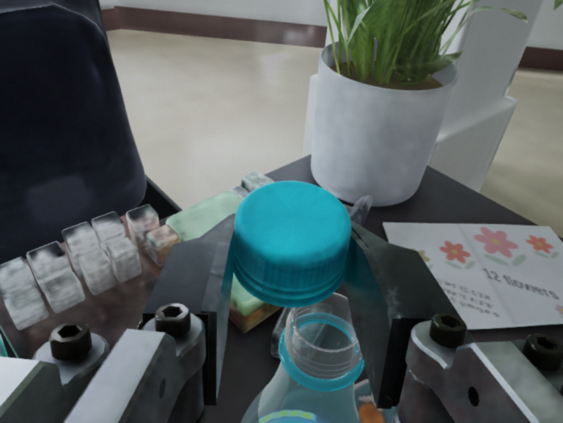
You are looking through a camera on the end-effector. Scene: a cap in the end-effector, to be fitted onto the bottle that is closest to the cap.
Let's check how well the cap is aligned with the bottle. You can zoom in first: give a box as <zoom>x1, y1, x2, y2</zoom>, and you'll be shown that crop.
<zoom>180, 140, 430, 390</zoom>
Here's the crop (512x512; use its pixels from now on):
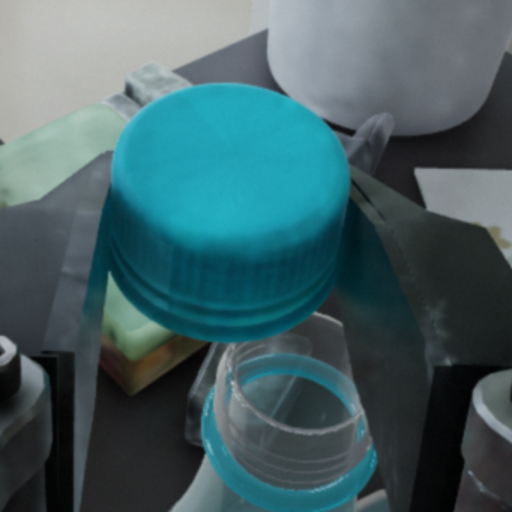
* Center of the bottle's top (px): (303, 370)
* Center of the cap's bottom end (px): (222, 243)
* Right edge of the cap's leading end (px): (339, 265)
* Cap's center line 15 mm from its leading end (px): (231, 167)
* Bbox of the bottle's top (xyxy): [225, 309, 380, 439]
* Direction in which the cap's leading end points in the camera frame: [-0.06, 0.71, 0.70]
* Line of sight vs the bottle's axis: 38 degrees
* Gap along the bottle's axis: 26 mm
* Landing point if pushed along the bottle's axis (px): (209, 359)
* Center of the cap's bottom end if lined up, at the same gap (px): (328, 255)
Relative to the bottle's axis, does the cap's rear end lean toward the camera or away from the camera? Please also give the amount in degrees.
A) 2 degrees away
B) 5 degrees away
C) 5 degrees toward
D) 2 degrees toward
C
